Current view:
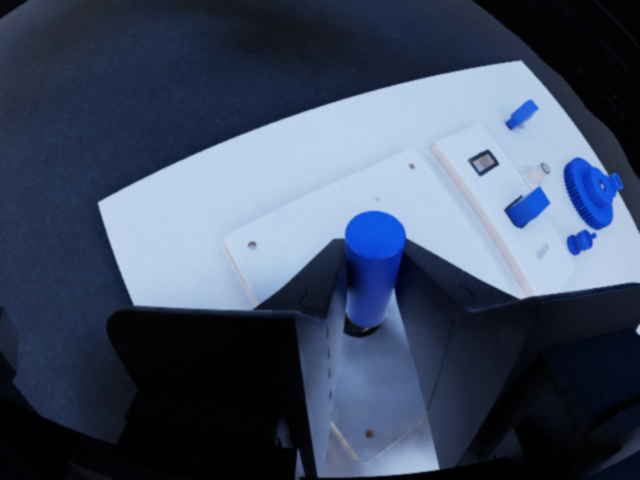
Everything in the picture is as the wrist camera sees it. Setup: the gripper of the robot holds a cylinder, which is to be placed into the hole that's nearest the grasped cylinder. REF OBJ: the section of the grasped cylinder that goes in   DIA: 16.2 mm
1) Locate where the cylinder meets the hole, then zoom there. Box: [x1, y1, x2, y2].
[290, 180, 480, 370]
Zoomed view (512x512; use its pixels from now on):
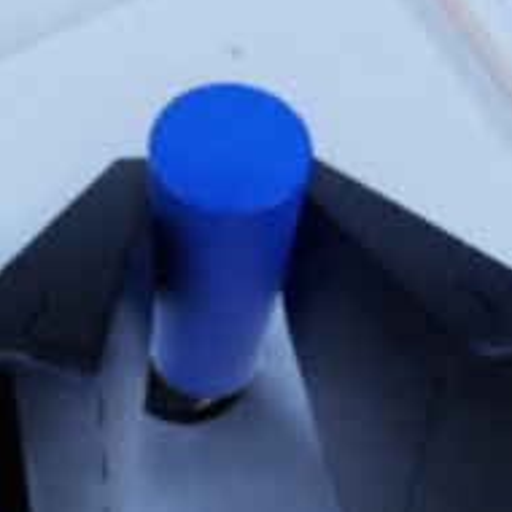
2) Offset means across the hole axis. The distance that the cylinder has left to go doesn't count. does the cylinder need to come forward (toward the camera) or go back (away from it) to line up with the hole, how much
forward, 1.6 mm
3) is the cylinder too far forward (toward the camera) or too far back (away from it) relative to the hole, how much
too far back, 1.6 mm
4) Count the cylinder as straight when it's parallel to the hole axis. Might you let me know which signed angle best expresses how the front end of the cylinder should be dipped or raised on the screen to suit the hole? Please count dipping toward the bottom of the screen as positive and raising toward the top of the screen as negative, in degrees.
-21°
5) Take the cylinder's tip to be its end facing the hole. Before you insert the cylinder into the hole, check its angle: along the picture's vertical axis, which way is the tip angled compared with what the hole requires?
Down
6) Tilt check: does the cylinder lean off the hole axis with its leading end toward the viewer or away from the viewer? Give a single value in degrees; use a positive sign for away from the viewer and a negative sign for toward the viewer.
+8
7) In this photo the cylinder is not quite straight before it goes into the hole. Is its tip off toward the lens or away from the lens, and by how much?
Away from the lens, 8°
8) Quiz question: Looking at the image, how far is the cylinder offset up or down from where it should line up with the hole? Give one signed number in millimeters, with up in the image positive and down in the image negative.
-0.7 mm
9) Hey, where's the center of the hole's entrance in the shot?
x=184, y=353
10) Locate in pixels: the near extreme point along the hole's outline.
x=133, y=374
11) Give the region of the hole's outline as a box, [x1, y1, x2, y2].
[129, 297, 237, 409]
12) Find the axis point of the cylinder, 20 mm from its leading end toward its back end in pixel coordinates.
x=213, y=285
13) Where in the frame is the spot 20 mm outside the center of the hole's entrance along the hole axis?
x=231, y=333
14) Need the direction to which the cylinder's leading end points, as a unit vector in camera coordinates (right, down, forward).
[0.08, 0.59, 0.80]
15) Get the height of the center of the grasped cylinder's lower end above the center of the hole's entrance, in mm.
4.7
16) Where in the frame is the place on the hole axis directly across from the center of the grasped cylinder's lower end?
x=194, y=349
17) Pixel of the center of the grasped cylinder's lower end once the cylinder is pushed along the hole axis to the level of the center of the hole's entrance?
x=196, y=353
